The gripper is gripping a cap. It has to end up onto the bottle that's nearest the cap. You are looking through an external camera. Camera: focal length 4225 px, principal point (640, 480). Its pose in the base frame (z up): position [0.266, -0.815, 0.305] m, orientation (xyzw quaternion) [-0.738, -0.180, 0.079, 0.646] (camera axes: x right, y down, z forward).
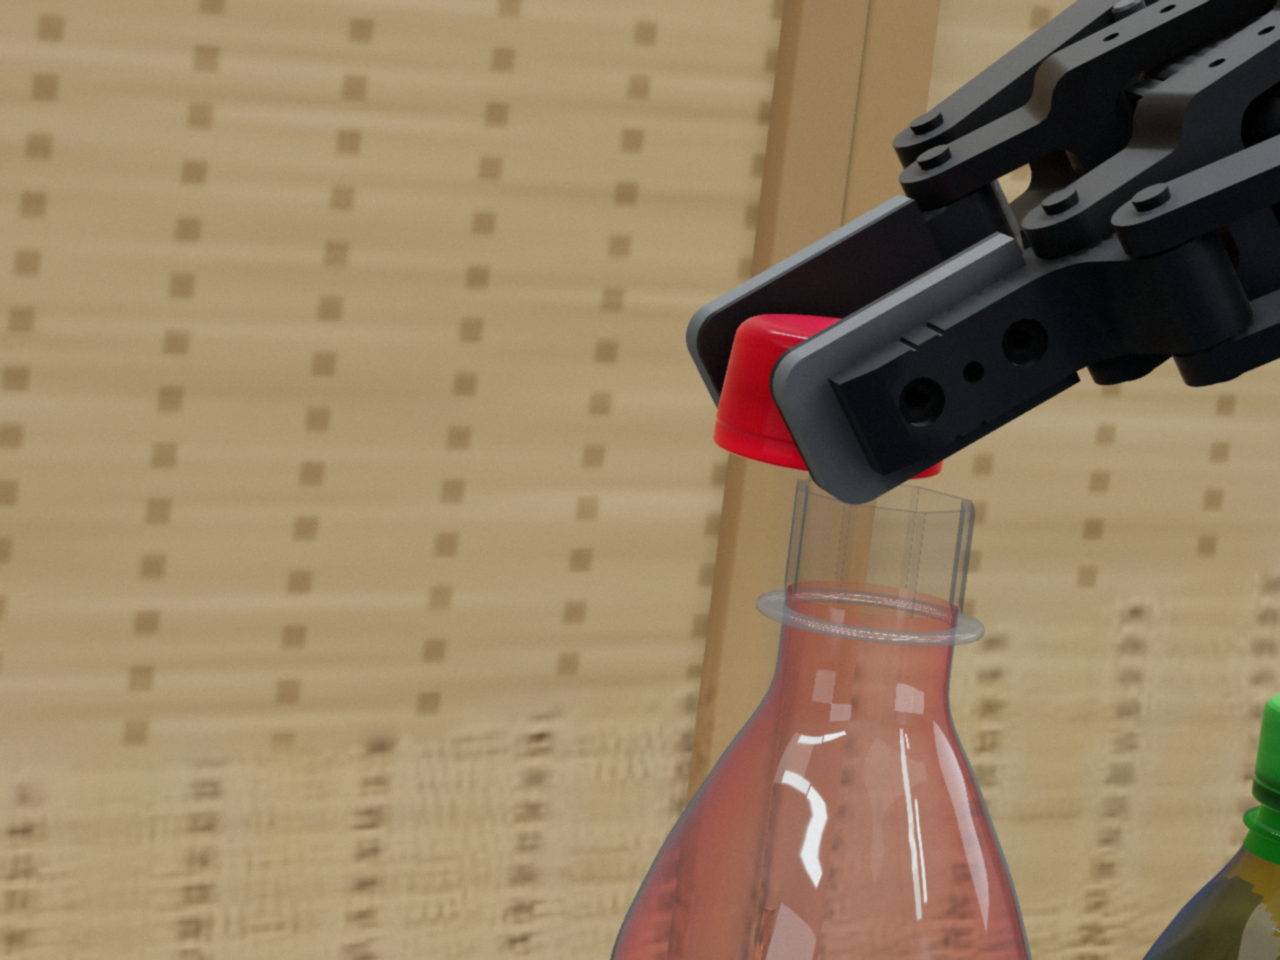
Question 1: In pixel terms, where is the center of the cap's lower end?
(827, 457)
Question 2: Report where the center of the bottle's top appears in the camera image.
(885, 495)
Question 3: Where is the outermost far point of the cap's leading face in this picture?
(829, 440)
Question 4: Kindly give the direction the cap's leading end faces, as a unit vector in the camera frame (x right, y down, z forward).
[-0.13, 0.98, 0.16]
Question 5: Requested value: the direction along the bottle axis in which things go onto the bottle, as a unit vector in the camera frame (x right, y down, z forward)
[-0.11, 0.98, 0.15]
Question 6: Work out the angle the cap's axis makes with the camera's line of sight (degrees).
81 degrees
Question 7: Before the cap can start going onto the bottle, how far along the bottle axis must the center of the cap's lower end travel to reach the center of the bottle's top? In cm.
0.48 cm
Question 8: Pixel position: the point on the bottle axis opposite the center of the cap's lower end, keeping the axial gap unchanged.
(889, 461)
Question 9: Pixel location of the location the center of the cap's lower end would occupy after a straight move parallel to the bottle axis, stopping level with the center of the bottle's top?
(822, 490)
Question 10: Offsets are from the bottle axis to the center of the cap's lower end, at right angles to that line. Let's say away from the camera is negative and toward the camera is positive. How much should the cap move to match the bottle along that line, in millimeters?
-2.8 mm
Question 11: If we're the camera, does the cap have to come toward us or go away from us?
away from us
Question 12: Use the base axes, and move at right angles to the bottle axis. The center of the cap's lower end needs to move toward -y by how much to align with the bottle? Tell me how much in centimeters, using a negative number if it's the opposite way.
-0.53
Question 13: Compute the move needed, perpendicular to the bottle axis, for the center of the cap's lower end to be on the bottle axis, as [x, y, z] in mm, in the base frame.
[7.4, 5.3, 0.0]
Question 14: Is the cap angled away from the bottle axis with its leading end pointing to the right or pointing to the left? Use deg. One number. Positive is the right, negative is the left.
-1
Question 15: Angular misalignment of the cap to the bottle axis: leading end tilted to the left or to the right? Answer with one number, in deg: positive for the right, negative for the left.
-1
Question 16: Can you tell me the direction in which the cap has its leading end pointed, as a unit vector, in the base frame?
[-0.02, 0.01, -1.00]
